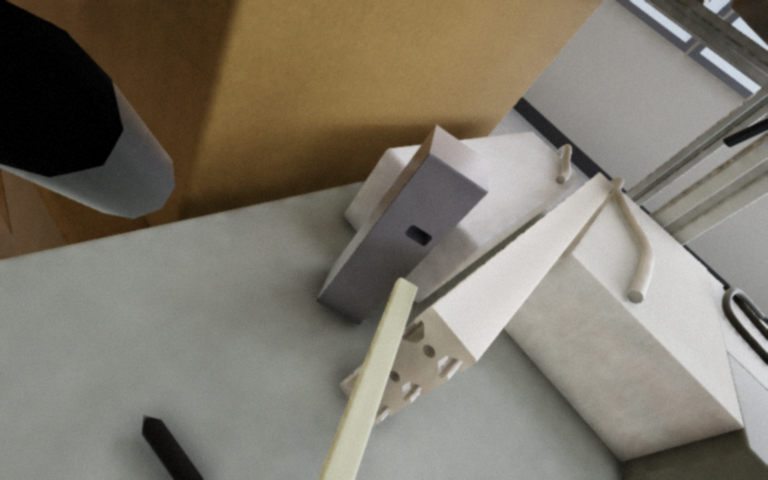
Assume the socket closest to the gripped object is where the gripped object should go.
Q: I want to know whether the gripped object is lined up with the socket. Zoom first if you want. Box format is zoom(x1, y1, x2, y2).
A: zoom(310, 160, 490, 340)
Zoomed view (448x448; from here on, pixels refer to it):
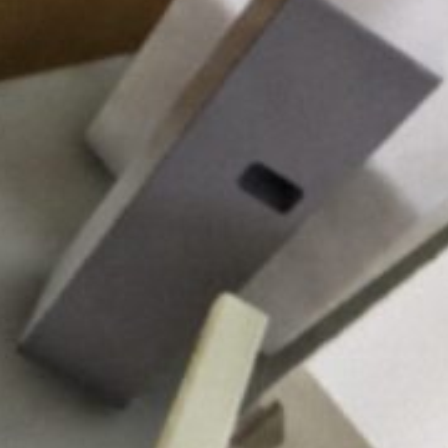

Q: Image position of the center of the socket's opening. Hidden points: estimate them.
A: (270, 188)

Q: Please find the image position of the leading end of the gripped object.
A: (241, 308)

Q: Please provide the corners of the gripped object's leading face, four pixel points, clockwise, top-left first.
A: (224, 287), (271, 314), (259, 328), (212, 302)

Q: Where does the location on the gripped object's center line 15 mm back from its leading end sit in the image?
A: (213, 385)

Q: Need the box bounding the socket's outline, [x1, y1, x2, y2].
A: [233, 159, 307, 216]

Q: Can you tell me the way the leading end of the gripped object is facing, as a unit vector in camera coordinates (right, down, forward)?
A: [0.30, -0.61, 0.73]

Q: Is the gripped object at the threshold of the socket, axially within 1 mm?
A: No

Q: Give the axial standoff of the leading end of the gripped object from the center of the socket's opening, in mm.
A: 21.4

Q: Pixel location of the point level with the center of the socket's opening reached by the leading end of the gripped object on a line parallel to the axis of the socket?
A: (260, 219)

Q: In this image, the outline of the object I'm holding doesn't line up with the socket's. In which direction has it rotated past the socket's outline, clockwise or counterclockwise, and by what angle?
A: Counterclockwise, 5°.

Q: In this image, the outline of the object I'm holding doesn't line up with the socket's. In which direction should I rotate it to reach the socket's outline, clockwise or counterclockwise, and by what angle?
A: Clockwise, 5°.

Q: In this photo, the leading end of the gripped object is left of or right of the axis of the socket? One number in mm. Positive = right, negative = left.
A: -0.4

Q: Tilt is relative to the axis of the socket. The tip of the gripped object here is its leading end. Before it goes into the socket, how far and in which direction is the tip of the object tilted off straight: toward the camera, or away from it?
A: 3° toward the camera

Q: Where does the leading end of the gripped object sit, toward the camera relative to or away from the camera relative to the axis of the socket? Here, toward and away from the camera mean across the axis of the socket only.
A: Away

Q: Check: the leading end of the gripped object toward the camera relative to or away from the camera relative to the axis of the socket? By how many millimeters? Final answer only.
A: 6.7 mm away

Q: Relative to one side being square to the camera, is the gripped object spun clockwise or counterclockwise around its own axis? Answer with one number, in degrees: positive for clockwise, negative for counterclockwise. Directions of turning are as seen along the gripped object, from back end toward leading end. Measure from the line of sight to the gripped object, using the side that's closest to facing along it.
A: 14

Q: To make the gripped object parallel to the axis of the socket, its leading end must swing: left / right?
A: Left

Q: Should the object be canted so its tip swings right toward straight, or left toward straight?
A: Left
